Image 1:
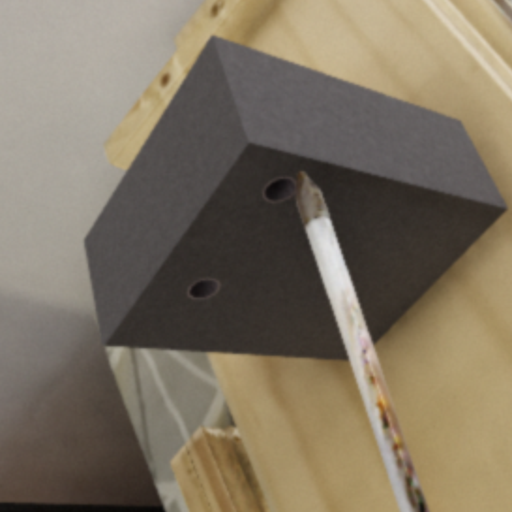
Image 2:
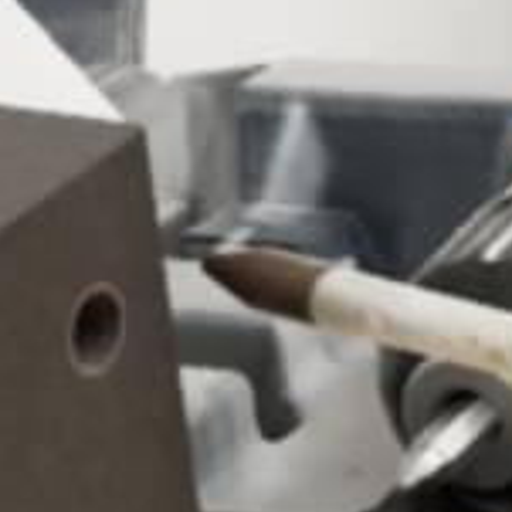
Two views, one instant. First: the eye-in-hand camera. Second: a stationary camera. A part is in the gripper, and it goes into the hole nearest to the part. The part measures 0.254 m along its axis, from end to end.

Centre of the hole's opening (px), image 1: (279, 189)
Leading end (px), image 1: (300, 173)
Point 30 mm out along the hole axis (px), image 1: (320, 303)
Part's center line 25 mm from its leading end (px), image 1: (337, 276)
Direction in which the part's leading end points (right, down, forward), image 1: [-0.36, -0.80, 0.47]
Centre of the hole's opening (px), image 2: (96, 329)
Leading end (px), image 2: (205, 264)
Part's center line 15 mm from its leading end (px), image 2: (354, 300)
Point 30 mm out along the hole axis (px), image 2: (408, 378)
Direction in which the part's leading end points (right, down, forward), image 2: [-0.80, -0.21, 0.56]
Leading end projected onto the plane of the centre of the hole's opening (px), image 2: (158, 257)
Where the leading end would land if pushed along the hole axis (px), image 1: (294, 156)

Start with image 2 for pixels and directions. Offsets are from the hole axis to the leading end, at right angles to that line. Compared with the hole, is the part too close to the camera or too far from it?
Too far

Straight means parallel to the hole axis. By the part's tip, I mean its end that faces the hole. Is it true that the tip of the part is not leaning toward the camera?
Yes

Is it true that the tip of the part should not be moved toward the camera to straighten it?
No

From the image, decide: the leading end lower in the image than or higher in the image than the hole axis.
Higher

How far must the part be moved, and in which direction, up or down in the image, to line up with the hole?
6.6 mm down

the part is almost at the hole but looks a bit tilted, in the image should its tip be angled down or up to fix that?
its tip should be angled down.

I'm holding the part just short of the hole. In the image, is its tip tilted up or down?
Up
